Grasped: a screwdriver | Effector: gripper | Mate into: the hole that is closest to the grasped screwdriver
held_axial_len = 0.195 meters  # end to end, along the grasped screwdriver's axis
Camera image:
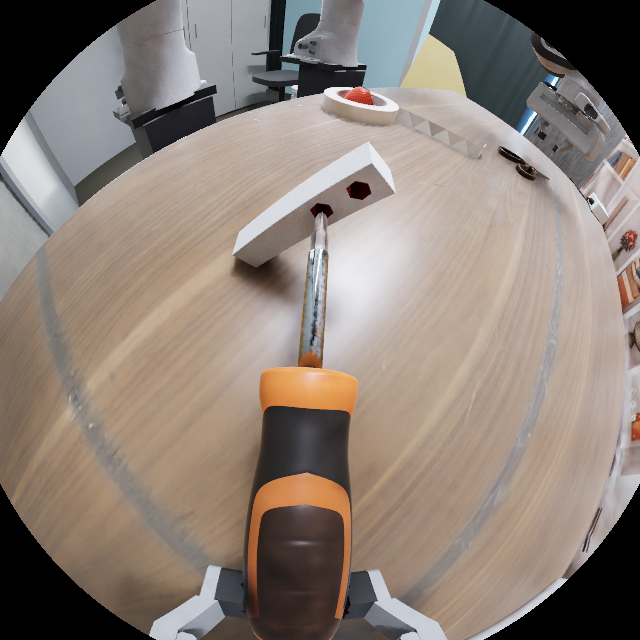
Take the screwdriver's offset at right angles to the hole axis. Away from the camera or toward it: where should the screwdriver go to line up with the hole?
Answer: Away from it
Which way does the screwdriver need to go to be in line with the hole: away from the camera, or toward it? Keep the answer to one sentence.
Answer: It needs to go away from the camera.
